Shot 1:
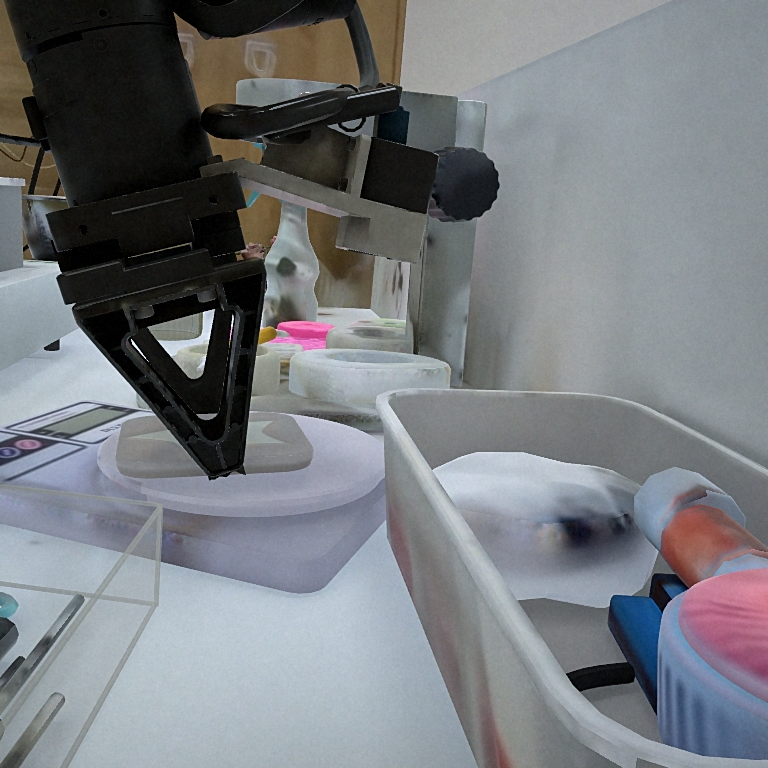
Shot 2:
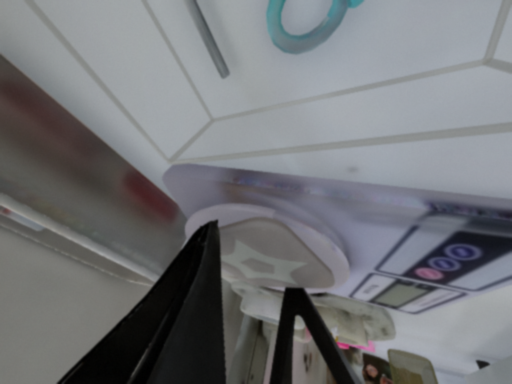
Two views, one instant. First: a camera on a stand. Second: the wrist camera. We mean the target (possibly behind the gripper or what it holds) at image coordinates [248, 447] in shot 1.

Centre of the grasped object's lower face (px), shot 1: (213, 449)
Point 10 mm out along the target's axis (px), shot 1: (249, 425)
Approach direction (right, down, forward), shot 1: [-0.07, 0.97, 0.22]
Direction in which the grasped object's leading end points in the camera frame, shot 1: [-0.03, 0.98, 0.18]
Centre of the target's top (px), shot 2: (258, 262)
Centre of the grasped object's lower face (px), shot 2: (260, 256)
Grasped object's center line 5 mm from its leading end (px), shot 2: (258, 264)
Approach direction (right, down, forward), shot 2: [0.27, -0.69, 0.67]
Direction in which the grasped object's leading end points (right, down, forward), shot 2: [0.22, -0.71, 0.67]
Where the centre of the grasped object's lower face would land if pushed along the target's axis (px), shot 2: (262, 250)
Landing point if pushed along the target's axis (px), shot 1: (213, 459)
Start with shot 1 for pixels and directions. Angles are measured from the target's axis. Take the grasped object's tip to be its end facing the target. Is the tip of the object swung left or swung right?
It's swung right.
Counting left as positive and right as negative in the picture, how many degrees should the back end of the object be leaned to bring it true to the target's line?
-2°
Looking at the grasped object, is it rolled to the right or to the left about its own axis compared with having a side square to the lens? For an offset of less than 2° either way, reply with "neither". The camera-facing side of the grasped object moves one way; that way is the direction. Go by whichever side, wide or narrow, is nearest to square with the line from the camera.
Right
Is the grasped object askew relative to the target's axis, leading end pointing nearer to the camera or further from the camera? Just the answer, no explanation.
Nearer
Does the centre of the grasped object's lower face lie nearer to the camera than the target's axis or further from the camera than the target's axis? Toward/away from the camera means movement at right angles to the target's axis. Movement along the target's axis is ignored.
Nearer
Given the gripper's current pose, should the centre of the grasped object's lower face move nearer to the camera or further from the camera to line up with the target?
Further
